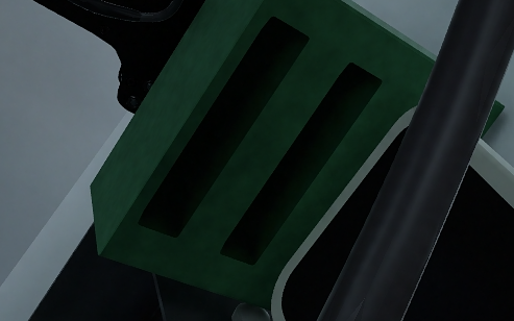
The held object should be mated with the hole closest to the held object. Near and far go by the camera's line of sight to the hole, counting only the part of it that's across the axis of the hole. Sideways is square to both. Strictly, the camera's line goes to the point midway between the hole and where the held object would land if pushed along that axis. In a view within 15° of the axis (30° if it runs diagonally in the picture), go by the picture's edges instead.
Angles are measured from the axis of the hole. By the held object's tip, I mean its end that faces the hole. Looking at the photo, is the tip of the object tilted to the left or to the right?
To the right.
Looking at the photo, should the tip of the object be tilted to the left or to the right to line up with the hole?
To the left.
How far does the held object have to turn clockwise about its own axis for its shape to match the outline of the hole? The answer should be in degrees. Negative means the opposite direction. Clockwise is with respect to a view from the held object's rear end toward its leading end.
-2
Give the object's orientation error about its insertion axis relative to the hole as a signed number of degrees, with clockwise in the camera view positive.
2°
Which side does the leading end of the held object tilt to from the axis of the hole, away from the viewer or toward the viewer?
away
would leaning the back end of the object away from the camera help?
yes
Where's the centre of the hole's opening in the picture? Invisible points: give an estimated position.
(299, 168)
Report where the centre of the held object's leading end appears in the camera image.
(354, 204)
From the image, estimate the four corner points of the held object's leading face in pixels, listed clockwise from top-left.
(405, 107), (437, 128), (308, 292), (274, 277)
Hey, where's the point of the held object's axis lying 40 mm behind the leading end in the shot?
(407, 288)
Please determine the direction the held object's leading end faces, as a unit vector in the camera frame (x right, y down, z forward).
[-0.27, -0.39, 0.88]
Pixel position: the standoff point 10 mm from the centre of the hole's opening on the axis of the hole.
(309, 184)
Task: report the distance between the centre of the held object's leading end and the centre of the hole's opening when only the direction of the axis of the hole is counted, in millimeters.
29.3 mm
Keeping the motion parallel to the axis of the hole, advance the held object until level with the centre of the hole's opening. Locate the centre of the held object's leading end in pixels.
(320, 155)
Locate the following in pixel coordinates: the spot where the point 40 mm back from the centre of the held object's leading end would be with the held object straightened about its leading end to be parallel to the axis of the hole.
(417, 292)
